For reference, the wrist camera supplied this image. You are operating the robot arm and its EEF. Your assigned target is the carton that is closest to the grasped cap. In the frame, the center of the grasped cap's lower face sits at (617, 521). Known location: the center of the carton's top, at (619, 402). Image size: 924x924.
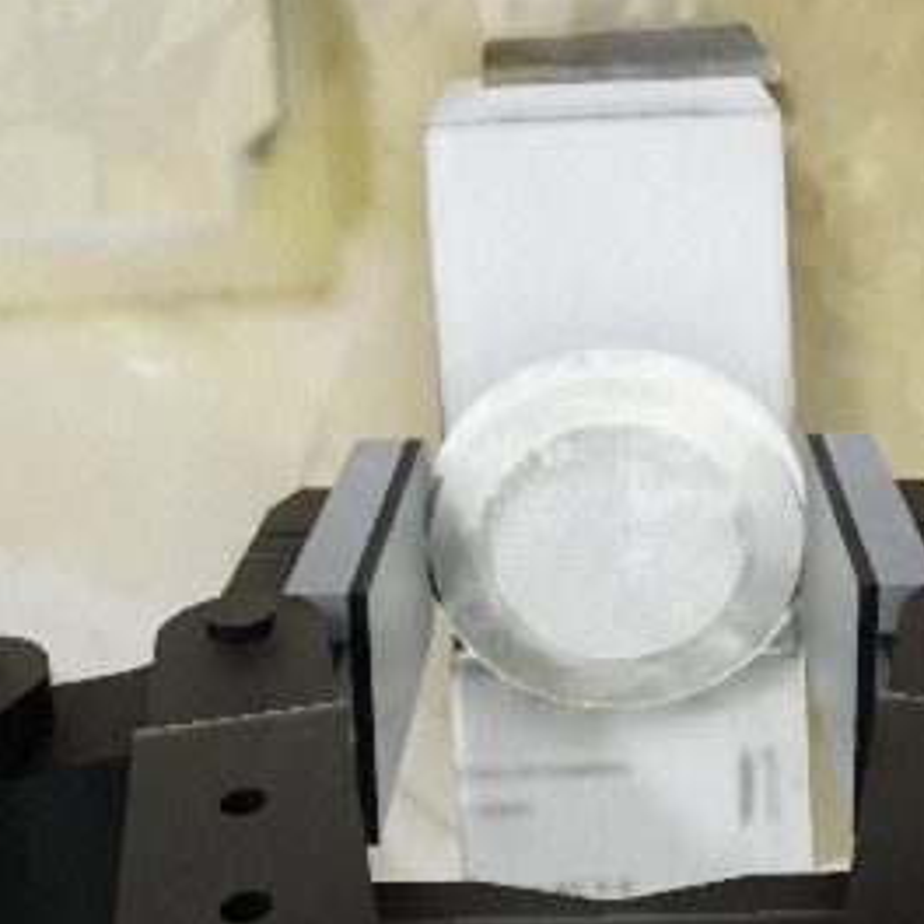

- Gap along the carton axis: 7.7 mm
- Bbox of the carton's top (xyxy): [414, 105, 804, 672]

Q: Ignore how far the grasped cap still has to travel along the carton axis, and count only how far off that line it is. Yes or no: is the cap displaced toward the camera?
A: No

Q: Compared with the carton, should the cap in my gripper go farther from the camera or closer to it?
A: It should go closer to the camera.

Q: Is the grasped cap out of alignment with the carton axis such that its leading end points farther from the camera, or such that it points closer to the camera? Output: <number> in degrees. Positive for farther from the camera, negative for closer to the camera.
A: -5

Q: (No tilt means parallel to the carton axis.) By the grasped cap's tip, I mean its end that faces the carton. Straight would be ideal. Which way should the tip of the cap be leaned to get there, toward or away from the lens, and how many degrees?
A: Away from the lens, 5°
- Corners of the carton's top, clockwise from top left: (414, 122), (797, 105), (804, 651), (454, 672)
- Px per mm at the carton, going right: 9.5
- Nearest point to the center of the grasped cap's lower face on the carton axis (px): (621, 429)

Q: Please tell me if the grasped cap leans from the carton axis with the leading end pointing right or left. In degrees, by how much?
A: 2° right
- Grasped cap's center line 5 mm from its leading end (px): (617, 546)
